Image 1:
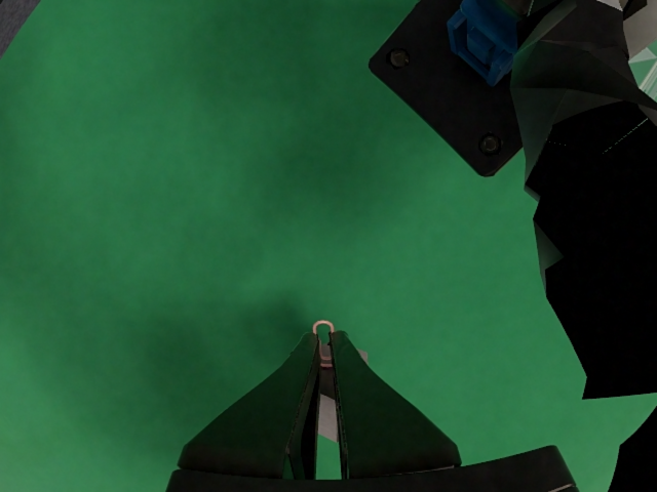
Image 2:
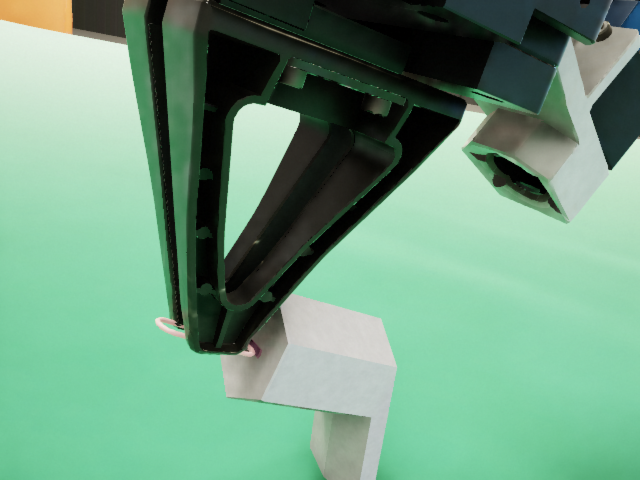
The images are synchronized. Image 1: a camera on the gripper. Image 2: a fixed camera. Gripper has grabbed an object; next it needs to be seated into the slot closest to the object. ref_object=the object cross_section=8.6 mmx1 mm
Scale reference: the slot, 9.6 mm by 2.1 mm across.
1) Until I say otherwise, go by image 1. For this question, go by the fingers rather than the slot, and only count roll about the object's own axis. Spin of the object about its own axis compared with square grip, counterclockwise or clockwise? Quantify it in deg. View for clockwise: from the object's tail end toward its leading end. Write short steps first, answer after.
Across its leading end, its midline runs from [320, 366] to [335, 366]
Square in the fingers, that would run from [320, 366] to [335, 366]
So it's rolled about 0°
Answer: 0 degrees
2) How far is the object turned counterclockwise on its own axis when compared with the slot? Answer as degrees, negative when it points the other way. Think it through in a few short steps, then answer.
Across its leading end, its midline runs from [320, 366] to [335, 366]
Matched to the slot, that would run from [320, 366] to [335, 366]
So it's rolled about 0°
Answer: 0
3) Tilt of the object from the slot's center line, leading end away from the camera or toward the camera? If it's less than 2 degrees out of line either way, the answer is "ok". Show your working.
If it were straight, the object would be seen about 38° from end-on
It's seen about 34° from end-on
Its tail end leans 38 - 34 = 4° toward the camera, so its leading end points away from the camera
Answer: away
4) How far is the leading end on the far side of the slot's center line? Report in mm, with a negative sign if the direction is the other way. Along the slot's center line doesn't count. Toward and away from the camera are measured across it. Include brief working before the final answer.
Image 1: leading end at [327, 366], slot at [334, 367]
Image 2: leading end at [253, 350], slot at [251, 344]
Let g be the gap along the axis, d the offset away from image 1's camera, and s the offset to the right in image 1
s ≈ -2.6 mm
In image 1 it looks 0.6 mm out along the axis: 0.61 g + 0.79 d + 0.01 s = 0.6
In image 2 it looks 1.4 mm across the axis (down is positive): 0.94 d - 0.35 s = 1.4
Solving: g = 0.4 mm, d = 0.5 mm
Answer: 0.5
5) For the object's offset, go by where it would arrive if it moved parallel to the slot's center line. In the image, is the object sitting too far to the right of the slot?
No
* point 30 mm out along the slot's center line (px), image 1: [331, 314]
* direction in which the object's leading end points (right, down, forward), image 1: [0.04, 0.81, 0.59]
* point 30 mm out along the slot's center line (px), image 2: [143, 321]
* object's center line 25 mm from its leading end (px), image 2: [168, 325]
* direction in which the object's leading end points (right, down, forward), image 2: [0.72, 0.33, 0.61]
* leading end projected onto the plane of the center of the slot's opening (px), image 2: [254, 350]
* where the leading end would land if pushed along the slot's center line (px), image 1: [327, 367]
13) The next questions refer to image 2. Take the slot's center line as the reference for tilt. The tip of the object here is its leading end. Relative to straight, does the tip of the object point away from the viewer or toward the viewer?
away
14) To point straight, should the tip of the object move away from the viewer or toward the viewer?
toward
